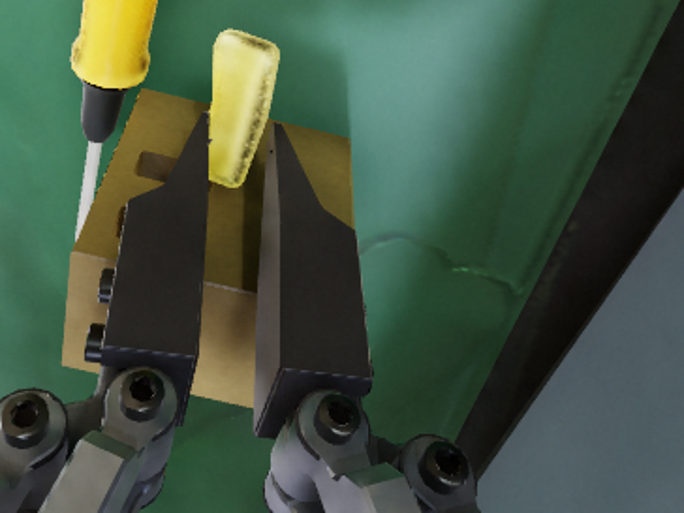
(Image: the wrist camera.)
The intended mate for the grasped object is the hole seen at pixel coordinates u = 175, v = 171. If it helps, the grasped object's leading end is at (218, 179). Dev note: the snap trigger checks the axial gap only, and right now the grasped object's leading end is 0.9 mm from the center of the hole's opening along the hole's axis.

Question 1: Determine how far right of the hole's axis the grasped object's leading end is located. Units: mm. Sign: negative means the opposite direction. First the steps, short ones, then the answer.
Leading end at (218, 179), hole at (175, 171)
Gap along the axis ≈ 0.9 mm
Pushed straight in, it lands at (217, 182)
Its miss has a component of 43.1 px right
Scale that way ≈ 4.54 px/mm
Offset = 43.1 / 4.54 = 9.5 mm
So: 9.5
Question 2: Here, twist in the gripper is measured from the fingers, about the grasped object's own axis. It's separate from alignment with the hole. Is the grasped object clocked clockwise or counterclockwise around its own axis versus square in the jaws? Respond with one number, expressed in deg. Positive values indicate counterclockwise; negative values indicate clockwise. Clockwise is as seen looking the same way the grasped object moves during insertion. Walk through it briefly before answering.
Across its leading end, its midline runs from (195, 171) to (240, 186)
Square in the fingers, that would run from (194, 174) to (241, 183)
So it's rolled about 13° clockwise
So: -13
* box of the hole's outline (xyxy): [132, 149, 217, 193]
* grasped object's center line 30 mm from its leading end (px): (248, 63)
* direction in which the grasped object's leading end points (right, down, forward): [-0.21, 0.76, 0.61]
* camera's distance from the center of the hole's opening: 14.6 cm
